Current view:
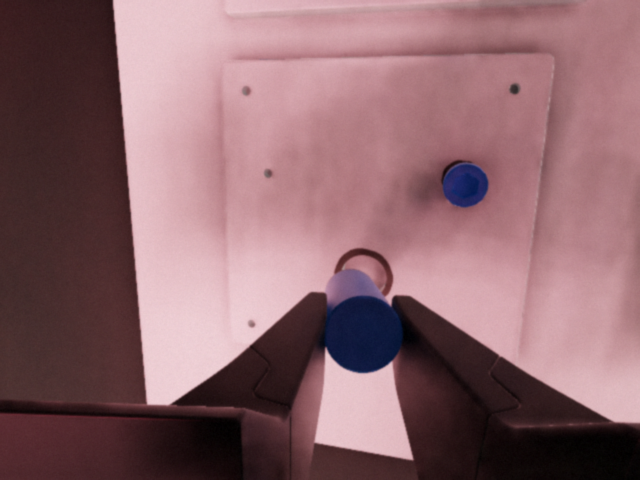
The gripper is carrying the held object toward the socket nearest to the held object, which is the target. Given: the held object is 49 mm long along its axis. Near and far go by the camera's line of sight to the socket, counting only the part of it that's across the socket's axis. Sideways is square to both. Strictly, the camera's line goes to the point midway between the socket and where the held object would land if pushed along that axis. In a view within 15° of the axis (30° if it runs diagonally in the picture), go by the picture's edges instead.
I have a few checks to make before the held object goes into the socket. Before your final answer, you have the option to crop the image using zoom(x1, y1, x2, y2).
zoom(190, 210, 440, 460)
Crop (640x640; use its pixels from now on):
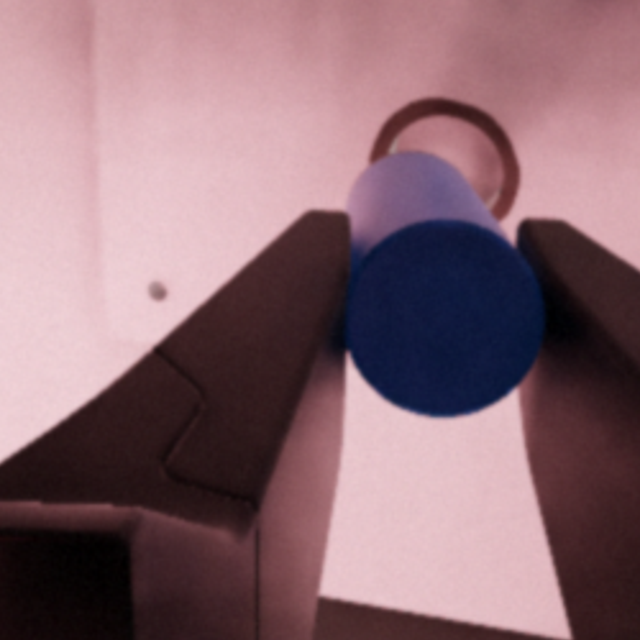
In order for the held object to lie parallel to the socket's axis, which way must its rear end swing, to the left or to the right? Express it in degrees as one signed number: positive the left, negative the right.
7.2
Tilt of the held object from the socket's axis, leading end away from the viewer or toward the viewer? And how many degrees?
Away, 15.3°
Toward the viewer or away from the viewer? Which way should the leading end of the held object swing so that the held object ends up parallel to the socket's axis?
Toward
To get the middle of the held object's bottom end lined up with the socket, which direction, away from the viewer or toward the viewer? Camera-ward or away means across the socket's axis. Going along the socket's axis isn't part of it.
Away
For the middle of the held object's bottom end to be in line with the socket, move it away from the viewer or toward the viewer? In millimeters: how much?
Away, 3.3 mm
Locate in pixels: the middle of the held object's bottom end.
(410, 215)
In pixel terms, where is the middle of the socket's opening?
(443, 173)
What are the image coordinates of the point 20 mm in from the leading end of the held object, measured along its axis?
(420, 247)
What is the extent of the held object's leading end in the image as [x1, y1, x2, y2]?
[345, 150, 476, 280]
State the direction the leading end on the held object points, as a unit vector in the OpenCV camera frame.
[0.02, -0.05, 1.00]
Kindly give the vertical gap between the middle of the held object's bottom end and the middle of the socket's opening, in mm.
28.2 mm
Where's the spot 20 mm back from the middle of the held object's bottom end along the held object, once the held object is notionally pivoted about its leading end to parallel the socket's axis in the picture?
(376, 279)
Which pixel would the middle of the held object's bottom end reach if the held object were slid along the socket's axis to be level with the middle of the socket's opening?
(446, 150)
